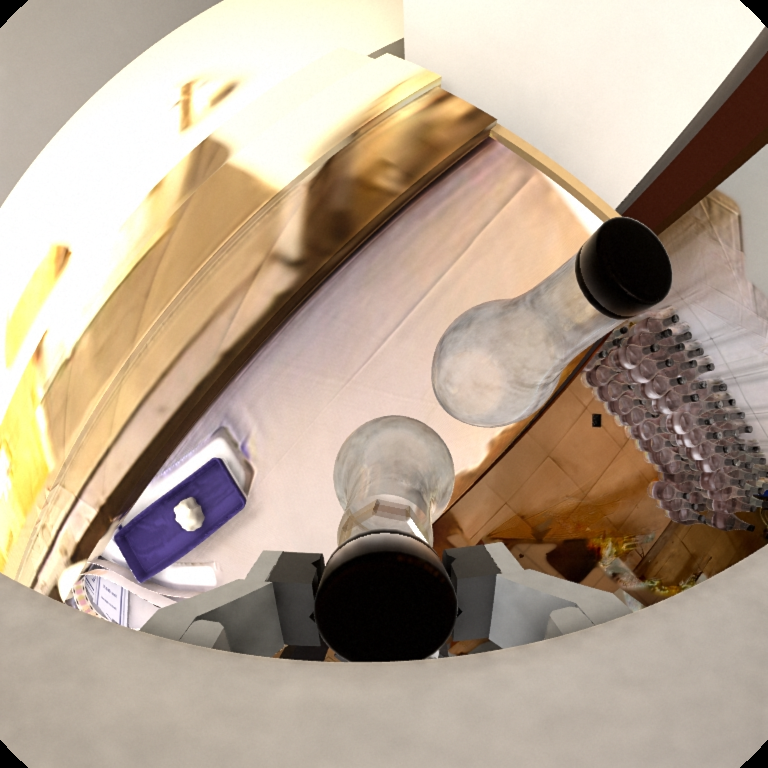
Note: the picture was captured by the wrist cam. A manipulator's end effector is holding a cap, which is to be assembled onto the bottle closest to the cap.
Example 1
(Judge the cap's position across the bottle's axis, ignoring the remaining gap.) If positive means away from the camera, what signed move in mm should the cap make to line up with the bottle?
-6 mm
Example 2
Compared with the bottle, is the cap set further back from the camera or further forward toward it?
Further back
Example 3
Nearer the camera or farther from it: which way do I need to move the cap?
Nearer the camera.
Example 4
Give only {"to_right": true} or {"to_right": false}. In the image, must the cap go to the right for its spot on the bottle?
{"to_right": false}
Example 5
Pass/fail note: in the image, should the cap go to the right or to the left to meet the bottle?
To the left
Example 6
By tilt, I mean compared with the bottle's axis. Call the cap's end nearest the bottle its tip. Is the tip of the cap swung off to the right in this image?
No.
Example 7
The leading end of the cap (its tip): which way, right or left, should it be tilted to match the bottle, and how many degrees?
Right, 5°
